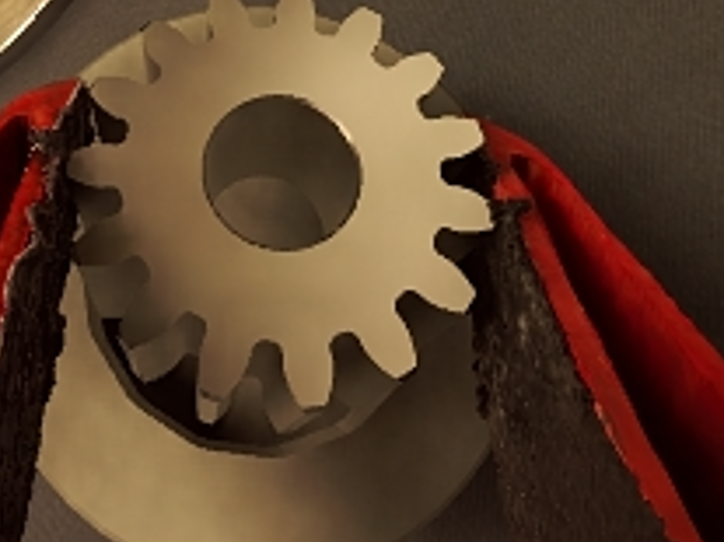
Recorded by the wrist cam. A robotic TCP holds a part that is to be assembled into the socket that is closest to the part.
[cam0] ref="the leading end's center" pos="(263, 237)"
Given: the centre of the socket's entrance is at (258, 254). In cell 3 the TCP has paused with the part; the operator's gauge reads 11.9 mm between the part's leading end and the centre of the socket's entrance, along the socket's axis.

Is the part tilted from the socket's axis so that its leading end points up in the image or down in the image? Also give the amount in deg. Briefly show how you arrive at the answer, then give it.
Leading end at (263, 237)
20 mm back along its center line: (277, 185)
If it were straight, that would be at (272, 210)
The difference has a component of 24.8 px up in the image
At about 9.98 px/mm, that's 24.8 / 9.98 = 2.5 mm
Its tail end leans asin(2.5 / 20) = 7° that way, so its leading end points down in the image
Answer: 7 degrees down
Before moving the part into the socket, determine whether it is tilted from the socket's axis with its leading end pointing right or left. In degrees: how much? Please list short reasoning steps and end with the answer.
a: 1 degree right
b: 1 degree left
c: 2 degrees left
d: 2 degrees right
Leading end at (263, 237)
20 mm back along its center line: (277, 185)
If it were straight, that would be at (272, 210)
The difference has a component of 5.7 px right
At about 9.76 px/mm, that's 5.7 / 9.76 = 0.6 mm
Its tail end leans asin(0.6 / 20) = 2° that way, so its leading end points left
Answer: c
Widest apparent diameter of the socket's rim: 371 px
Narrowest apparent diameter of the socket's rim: 349 px
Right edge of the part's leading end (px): (433, 239)
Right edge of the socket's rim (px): (434, 255)
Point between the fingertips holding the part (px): (268, 148)
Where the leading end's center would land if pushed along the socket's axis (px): (258, 249)
